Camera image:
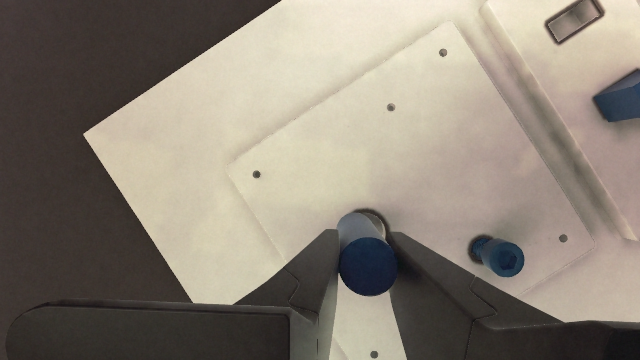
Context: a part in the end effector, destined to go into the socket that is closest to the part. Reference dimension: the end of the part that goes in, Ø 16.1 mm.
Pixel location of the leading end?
[355, 231]
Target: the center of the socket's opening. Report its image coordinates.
[364, 234]
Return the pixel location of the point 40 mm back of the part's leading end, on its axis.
[365, 258]
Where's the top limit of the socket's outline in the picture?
[364, 212]
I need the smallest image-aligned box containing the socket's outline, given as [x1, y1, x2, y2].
[342, 212, 385, 255]
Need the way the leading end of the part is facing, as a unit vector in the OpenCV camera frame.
[0.03, -0.04, 1.00]
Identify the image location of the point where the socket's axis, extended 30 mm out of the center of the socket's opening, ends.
[373, 251]
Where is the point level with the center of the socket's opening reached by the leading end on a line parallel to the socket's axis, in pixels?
[354, 230]
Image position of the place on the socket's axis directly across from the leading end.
[365, 236]
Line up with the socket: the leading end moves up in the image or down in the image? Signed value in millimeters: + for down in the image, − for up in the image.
1.6
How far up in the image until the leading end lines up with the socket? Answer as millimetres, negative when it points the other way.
-1.6
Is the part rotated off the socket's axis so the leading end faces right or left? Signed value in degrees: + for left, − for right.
0
